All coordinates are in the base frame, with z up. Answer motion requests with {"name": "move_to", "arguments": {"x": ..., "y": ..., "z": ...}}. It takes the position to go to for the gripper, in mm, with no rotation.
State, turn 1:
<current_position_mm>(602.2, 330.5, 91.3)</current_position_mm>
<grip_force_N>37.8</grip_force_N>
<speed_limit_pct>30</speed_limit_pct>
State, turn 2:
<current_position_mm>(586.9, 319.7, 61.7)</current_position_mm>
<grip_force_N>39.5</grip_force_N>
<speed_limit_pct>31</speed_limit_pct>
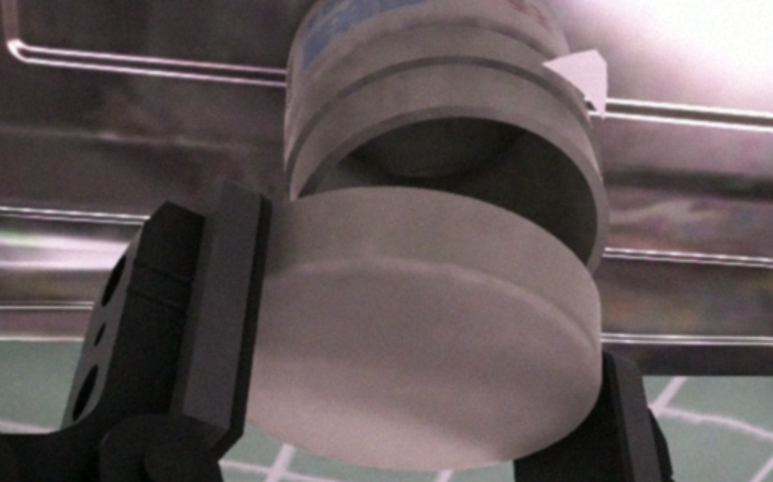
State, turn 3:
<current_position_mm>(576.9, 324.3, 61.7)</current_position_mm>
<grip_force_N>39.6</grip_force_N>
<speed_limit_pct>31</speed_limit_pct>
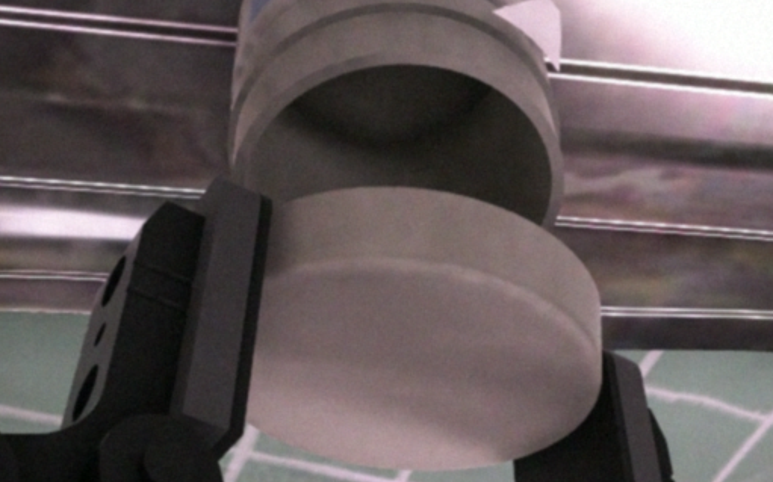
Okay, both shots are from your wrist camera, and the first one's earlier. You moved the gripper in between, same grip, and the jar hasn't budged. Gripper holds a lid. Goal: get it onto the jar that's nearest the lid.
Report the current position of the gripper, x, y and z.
(576.9, 324.3, 61.7)

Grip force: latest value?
39.6 N
